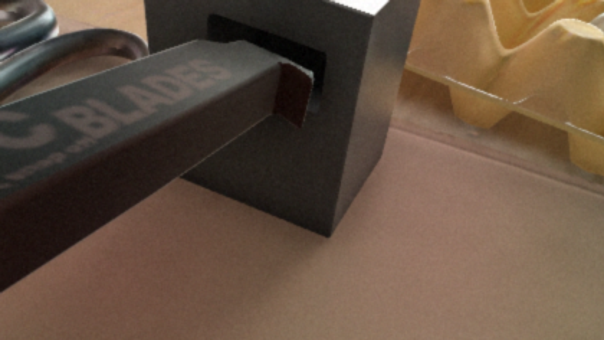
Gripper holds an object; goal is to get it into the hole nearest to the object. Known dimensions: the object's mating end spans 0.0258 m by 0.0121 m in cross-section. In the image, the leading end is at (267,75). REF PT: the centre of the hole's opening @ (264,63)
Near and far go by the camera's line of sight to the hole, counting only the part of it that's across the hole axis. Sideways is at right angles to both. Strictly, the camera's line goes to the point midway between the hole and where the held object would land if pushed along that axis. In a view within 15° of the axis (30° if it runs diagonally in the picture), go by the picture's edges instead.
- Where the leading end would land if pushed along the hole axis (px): (275,68)
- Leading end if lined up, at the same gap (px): (256,70)
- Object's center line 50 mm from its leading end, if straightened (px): (116,206)

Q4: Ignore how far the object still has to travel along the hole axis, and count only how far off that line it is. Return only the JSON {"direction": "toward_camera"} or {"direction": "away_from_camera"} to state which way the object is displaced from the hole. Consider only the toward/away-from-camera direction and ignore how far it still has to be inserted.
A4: {"direction": "toward_camera"}

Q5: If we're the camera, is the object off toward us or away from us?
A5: toward us

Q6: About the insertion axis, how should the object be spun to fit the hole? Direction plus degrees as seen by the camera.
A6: CCW 2°

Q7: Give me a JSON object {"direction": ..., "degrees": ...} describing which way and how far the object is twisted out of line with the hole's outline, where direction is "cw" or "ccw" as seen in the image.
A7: {"direction": "cw", "degrees": 2}

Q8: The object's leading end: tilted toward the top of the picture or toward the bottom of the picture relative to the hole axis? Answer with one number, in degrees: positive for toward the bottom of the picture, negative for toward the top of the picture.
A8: 7

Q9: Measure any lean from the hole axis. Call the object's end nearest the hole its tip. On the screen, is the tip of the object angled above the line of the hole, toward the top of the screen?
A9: No

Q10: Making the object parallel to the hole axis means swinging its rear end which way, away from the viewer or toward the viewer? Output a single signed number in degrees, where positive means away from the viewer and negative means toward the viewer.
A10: 8

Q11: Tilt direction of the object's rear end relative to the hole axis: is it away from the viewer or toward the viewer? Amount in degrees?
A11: Toward, 8°
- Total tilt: 11°
